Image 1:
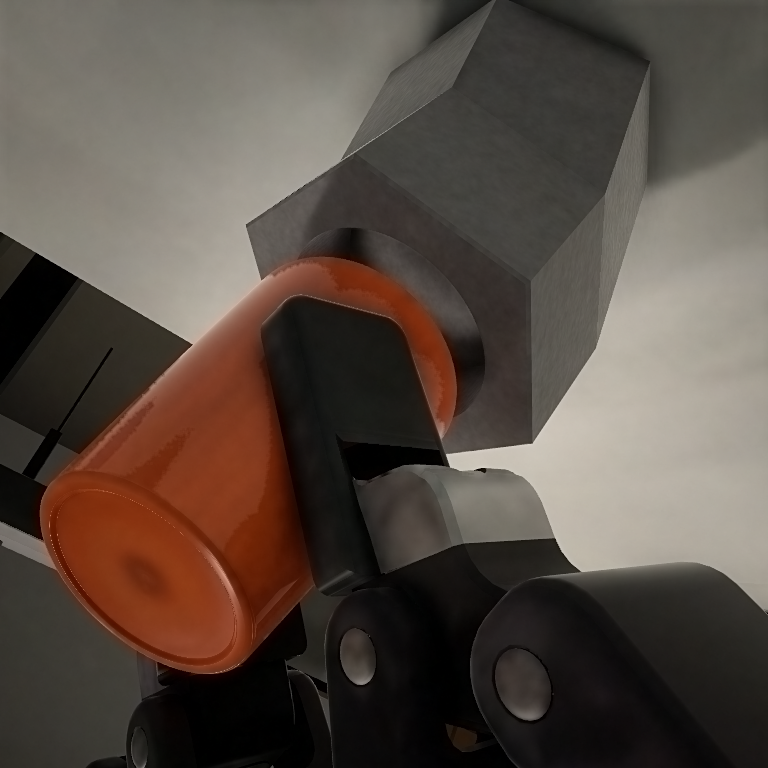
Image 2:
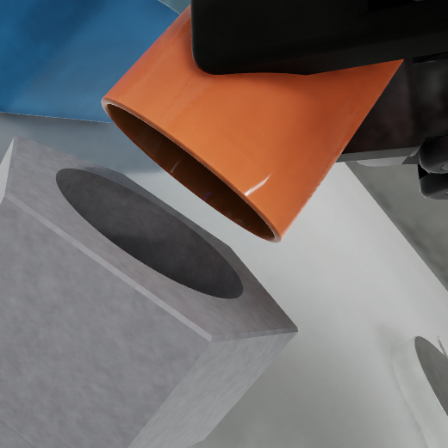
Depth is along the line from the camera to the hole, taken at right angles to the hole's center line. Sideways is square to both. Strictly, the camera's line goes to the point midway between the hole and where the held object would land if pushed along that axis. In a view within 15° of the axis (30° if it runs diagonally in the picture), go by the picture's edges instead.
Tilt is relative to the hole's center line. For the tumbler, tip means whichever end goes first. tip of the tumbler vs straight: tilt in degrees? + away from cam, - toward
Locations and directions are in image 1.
+14.3°
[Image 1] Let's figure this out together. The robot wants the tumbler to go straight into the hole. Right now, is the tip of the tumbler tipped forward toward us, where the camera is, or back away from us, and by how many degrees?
Back away from us, 14.3 degrees.
